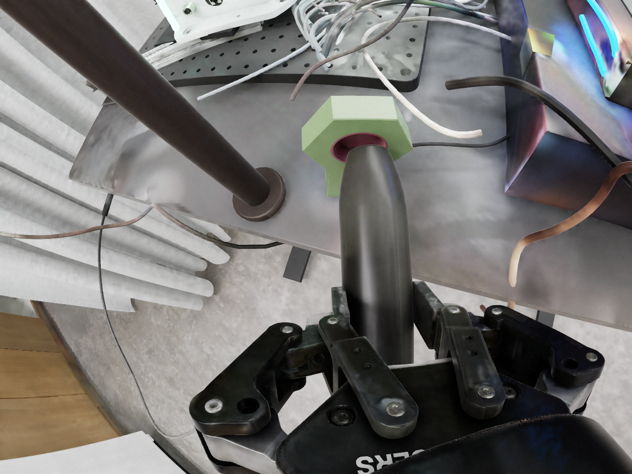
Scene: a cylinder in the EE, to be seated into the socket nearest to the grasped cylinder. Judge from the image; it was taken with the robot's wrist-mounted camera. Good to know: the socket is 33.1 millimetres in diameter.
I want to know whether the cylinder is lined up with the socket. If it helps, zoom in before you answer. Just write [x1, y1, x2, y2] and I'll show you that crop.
[220, 110, 520, 410]
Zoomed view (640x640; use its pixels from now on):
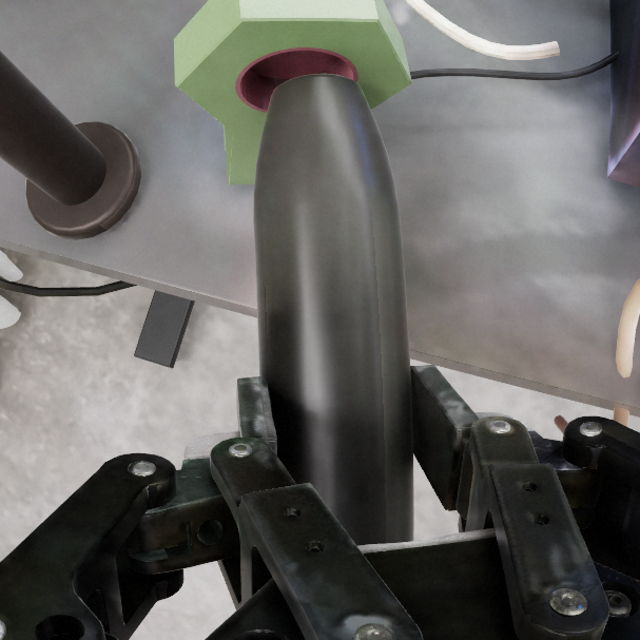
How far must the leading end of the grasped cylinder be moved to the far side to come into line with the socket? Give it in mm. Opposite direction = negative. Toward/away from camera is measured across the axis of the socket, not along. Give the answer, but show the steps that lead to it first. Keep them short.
Leading end at (315, 89), socket at (296, 83)
Gap along the axis ≈ 4.0 mm
Pushed straight in, it lands at (314, 77)
Its miss has a component of 4.2 px to the near side
Scale that way ≈ 1.88 px/mm
Offset = 4.2 / 1.88 = 2.2 mm
=> 2.2
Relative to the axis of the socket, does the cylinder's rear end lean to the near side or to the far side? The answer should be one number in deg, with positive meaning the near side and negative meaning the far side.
-9
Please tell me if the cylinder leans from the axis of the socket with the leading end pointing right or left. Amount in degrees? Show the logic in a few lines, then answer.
Leading end at (315, 89)
50 mm back along its center line: (329, 268)
If it were straight, that would be at (336, 261)
The difference has a component of 7.4 px left
At about 3.9 px/mm, that's 7.4 / 3.9 = 1.9 mm
Its rear end leans asin(1.9 / 50) = 2° that way, so its leading end points right
=> 2° right
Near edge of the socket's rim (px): (291, 51)
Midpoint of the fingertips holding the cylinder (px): (334, 406)
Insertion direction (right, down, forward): [-0.04, -0.96, 0.28]
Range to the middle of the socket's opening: 19.0 cm
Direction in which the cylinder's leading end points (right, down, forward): [-0.04, -0.99, 0.12]
